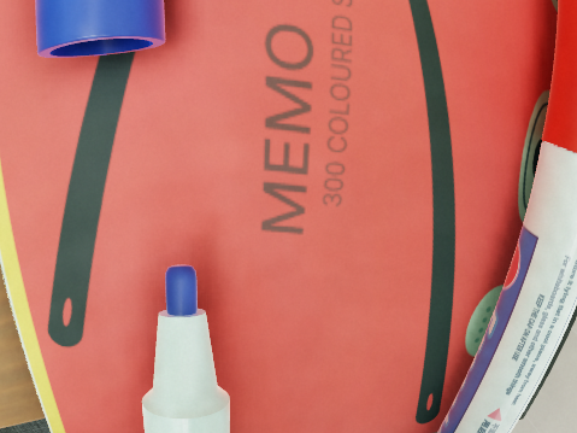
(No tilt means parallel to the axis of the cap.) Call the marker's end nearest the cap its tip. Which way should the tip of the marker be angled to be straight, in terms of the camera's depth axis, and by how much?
Toward the camera, 18.0°
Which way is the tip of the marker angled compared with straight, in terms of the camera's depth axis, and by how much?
Away from the camera, 18.0°
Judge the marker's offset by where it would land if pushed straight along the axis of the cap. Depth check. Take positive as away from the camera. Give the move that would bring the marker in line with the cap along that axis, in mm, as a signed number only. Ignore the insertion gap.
+5.1
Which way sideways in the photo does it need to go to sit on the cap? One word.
left
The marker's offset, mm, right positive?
8.0 mm
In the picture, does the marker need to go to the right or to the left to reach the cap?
It needs to go to the left.
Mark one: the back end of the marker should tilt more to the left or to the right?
right
